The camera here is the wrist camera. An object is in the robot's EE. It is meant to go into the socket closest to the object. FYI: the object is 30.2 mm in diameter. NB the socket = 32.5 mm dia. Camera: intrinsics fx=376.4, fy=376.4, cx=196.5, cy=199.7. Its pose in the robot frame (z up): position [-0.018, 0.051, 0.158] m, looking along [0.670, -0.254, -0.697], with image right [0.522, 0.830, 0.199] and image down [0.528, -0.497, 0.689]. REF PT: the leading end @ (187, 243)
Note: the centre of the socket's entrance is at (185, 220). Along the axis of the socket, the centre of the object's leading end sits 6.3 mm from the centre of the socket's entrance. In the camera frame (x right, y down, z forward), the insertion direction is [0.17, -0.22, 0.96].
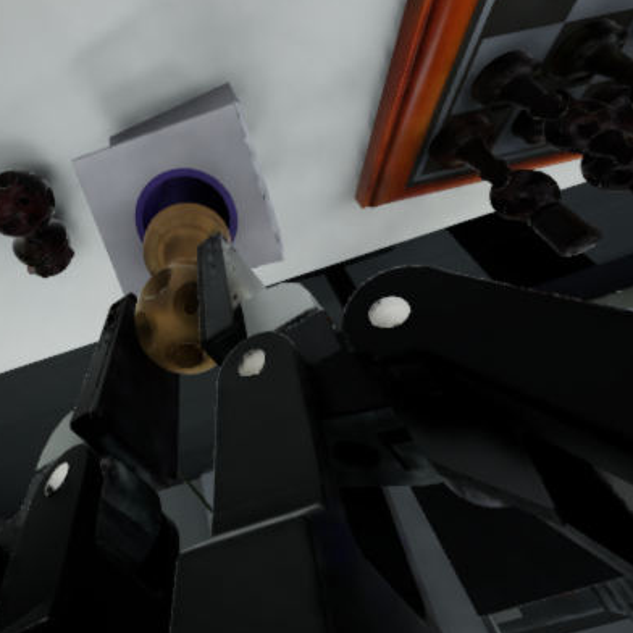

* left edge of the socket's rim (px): (142, 218)
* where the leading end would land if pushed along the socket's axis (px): (190, 237)

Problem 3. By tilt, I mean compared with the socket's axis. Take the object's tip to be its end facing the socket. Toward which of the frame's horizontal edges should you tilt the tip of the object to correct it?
Toward the bottom edge

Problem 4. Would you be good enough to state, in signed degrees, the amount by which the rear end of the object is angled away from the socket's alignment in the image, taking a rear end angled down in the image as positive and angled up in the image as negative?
+4°
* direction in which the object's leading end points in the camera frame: [0.00, -0.29, 0.96]

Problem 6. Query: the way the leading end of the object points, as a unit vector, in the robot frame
[0.49, -0.10, -0.87]

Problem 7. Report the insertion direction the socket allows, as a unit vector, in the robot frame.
[0.62, 0.00, -0.79]
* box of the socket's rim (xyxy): [142, 176, 229, 262]
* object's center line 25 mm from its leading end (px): (185, 277)

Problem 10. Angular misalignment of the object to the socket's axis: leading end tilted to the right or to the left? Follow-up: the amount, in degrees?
9° left
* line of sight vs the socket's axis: 19°

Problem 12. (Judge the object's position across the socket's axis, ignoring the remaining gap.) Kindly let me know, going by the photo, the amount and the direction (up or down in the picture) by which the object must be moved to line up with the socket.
Up, 6.5 mm

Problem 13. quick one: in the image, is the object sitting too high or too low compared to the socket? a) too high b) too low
b
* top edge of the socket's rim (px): (184, 176)

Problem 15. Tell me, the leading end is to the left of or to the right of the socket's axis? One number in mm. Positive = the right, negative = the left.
+2.1

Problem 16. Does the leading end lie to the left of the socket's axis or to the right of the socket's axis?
right
